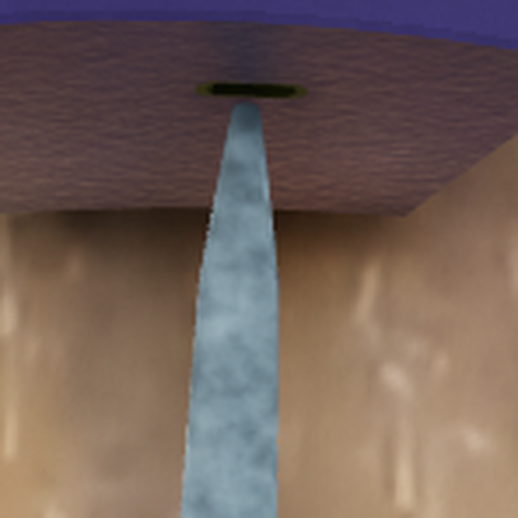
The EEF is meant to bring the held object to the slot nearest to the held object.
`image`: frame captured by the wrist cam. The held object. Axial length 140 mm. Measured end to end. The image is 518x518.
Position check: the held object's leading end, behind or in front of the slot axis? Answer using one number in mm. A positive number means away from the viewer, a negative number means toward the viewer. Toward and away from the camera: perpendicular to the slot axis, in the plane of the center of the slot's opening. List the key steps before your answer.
Leading end at (246, 107), slot at (251, 90)
Gap along the axis ≈ 1.1 mm
Pushed straight in, it lands at (245, 92)
Its miss has a component of 2.1 px away from the viewer
Scale that way ≈ 5.19 px/mm
Offset = 2.1 / 5.19 = 0.4 mm
So: 0.4
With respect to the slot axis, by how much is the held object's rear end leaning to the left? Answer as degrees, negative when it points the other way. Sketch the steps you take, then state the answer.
Leading end at (246, 107)
20 mm back along its center line: (234, 401)
If it were straight, that would be at (254, 401)
The difference has a component of 19.9 px to the left
At about 16.3 px/mm, that's 19.9 / 16.3 = 1.2 mm
Its rear end leans asin(1.2 / 20) = 3° that way, so its leading end points to the right
So: 3
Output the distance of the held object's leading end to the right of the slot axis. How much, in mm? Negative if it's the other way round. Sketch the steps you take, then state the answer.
Leading end at (246, 107), slot at (251, 90)
Gap along the axis ≈ 1.1 mm
Pushed straight in, it lands at (245, 92)
Its miss has a component of 5.9 px to the left
Scale that way ≈ 16.32 px/mm
Offset = 5.9 / 16.32 = 0.4 mm
So: -0.4
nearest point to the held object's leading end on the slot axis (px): (251, 105)
